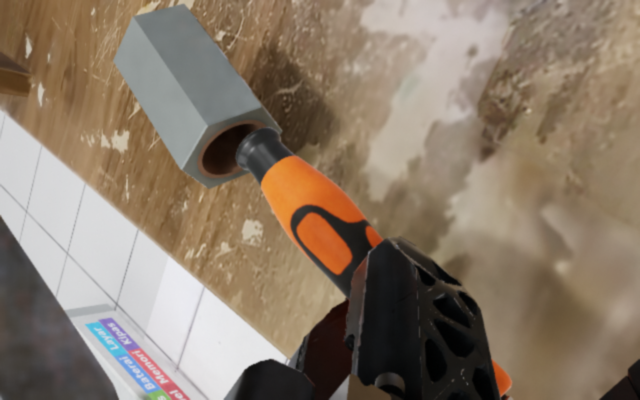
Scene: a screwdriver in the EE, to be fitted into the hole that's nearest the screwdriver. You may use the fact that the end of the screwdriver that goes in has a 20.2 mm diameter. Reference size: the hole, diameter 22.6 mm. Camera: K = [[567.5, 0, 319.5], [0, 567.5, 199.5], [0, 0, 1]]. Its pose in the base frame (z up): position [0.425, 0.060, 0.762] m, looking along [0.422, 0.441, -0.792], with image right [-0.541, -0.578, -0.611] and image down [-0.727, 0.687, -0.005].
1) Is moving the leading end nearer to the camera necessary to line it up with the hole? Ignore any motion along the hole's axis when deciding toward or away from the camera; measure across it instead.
no
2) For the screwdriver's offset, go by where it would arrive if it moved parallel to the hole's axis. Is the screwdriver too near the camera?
Yes
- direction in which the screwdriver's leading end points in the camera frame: [-0.61, -0.68, 0.40]
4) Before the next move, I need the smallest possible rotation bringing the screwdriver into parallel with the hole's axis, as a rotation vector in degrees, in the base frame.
[0, 4, -4]
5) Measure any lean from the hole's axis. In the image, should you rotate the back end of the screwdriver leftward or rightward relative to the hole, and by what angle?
Leftward, 5°
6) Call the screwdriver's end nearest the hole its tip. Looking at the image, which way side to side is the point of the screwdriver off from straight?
Left
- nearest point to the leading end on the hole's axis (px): (244, 165)
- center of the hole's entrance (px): (234, 150)
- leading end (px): (254, 143)
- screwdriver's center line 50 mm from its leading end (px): (358, 261)
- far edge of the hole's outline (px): (245, 165)
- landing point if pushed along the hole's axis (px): (243, 128)
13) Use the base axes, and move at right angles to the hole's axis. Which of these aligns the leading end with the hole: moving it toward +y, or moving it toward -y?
+y
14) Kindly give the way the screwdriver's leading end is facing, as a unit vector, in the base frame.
[1.00, 0.07, 0.06]
